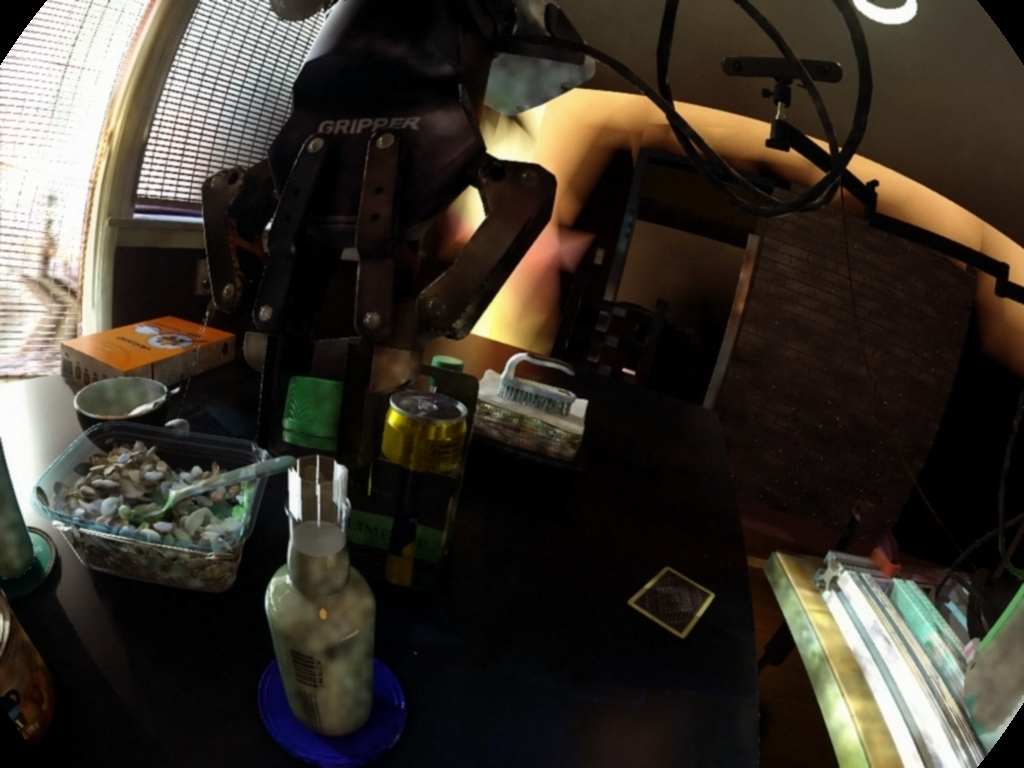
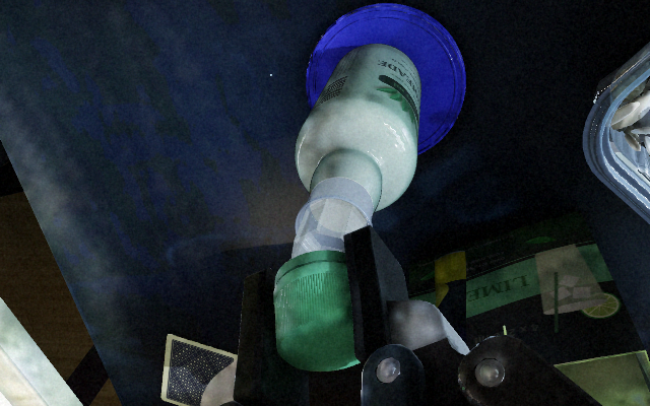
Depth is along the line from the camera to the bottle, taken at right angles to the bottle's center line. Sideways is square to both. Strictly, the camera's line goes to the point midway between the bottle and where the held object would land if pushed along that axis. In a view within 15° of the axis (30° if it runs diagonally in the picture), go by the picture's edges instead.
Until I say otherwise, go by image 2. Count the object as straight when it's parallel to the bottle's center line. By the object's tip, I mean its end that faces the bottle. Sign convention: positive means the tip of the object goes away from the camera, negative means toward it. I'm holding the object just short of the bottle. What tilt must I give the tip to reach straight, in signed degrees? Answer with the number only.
11.4
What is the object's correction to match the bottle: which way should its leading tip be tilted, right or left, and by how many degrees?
Right, 18.0 degrees
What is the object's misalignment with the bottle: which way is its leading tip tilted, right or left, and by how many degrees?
Left, 18.0 degrees
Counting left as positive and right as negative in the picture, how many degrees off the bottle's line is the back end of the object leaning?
-18.0°
